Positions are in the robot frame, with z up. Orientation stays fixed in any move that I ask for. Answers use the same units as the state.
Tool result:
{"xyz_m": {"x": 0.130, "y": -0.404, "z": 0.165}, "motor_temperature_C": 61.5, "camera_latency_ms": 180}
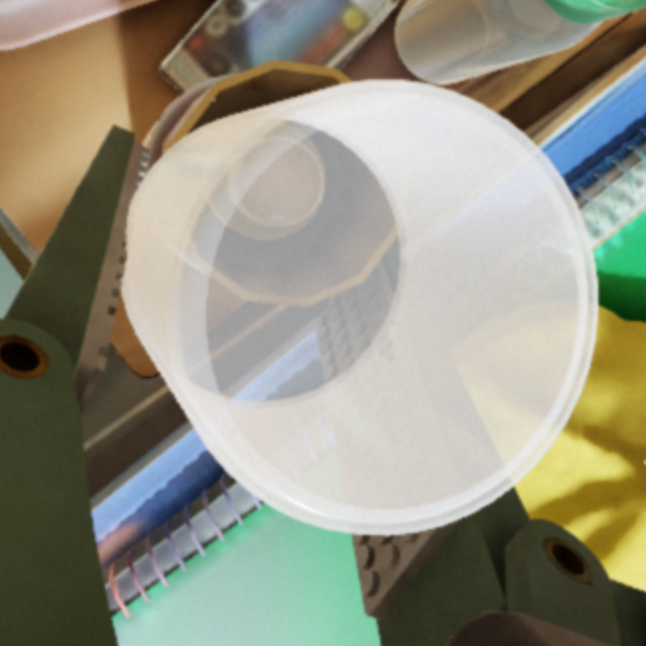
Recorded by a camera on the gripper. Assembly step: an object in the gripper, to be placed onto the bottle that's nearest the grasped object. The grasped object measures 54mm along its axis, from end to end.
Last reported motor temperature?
61.5 C
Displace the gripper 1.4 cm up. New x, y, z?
{"x": 0.130, "y": -0.404, "z": 0.179}
